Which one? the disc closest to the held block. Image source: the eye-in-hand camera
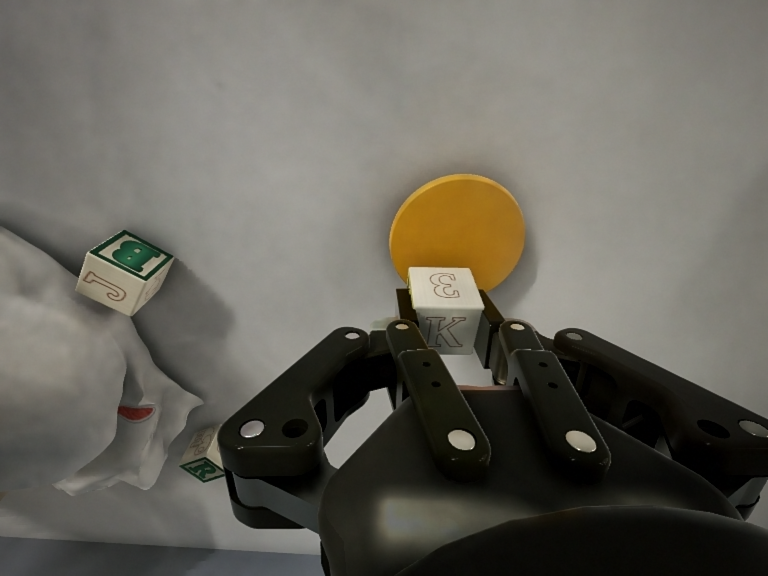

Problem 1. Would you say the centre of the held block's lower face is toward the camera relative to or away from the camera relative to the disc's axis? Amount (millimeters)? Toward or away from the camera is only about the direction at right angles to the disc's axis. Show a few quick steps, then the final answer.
Leading end at [435, 291], disc at [457, 246]
Gap along the axis ≈ 18.2 mm
Pushed straight on, it lands at [431, 273]
Its miss has a component of 18.1 px away from the camera
Scale that way ≈ 1.6 px/mm
Offset = 18.1 / 1.6 = 11.3 mm
Answer: Away, 11.3 mm
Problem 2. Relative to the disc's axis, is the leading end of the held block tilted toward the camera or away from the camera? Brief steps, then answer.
If it were straight, the held block would be seen about 34° from end-on
It's seen about 39° from end-on
Its rear end leans 39 - 34 = 5° away from the camera, so its leading end points toward the camera
Answer: Toward
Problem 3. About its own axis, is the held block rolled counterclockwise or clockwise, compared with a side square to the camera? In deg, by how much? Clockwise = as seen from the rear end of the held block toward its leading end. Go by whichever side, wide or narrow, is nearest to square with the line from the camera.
Clockwise, 17°
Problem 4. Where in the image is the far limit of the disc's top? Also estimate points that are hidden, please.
[471, 299]
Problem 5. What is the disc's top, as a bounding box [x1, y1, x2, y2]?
[390, 177, 526, 302]
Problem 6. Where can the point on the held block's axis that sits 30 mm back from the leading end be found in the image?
[444, 332]
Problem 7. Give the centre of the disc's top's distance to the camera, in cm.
18.9 cm
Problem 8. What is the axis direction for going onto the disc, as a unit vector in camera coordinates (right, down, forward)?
[0.01, -0.54, 0.84]
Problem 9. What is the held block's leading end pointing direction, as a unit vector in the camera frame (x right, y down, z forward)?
[-0.02, -0.60, 0.80]
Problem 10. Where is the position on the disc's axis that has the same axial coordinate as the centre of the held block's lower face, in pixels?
[463, 263]
